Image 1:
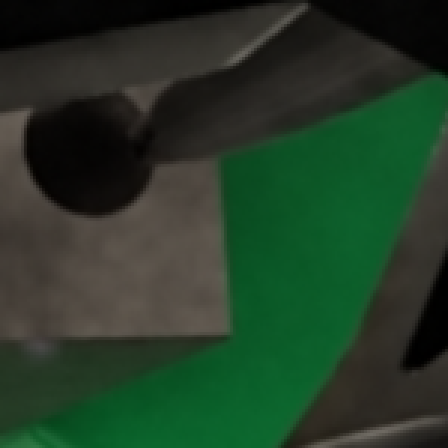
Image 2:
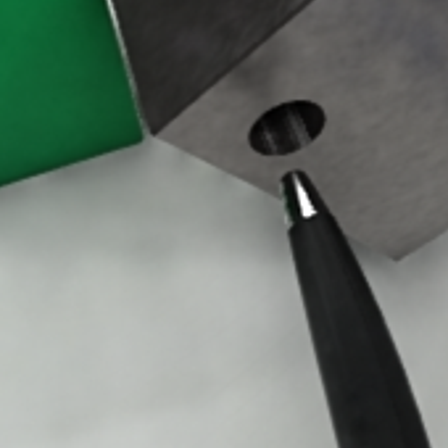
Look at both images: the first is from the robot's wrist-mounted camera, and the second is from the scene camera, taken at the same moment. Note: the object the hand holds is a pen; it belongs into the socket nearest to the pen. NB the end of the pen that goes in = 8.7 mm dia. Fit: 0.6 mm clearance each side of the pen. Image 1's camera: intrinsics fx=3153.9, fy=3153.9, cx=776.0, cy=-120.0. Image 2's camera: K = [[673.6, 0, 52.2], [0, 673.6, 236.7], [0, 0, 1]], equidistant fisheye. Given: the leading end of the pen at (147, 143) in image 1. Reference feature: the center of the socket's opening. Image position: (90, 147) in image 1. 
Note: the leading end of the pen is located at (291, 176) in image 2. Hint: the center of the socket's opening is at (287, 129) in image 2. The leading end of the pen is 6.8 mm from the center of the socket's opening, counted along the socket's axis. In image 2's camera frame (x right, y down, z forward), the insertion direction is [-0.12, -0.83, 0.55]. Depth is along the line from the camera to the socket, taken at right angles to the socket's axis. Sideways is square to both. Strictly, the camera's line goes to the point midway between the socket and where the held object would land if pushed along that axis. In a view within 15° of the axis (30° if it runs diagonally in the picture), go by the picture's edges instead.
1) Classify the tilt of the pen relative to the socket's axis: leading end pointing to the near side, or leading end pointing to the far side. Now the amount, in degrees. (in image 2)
1° to the far side
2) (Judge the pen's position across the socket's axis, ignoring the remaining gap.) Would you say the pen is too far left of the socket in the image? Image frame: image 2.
Yes
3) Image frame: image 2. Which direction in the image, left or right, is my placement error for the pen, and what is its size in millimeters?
Left, 1.7 mm
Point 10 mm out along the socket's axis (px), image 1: (148, 114)
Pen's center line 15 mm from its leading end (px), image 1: (240, 94)
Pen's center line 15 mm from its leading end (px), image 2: (334, 292)
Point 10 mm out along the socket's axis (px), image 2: (315, 196)
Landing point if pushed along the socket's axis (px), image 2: (273, 131)
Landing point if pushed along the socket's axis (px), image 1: (108, 165)
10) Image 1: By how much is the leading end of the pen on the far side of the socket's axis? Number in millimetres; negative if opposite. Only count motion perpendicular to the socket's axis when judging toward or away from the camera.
0.5
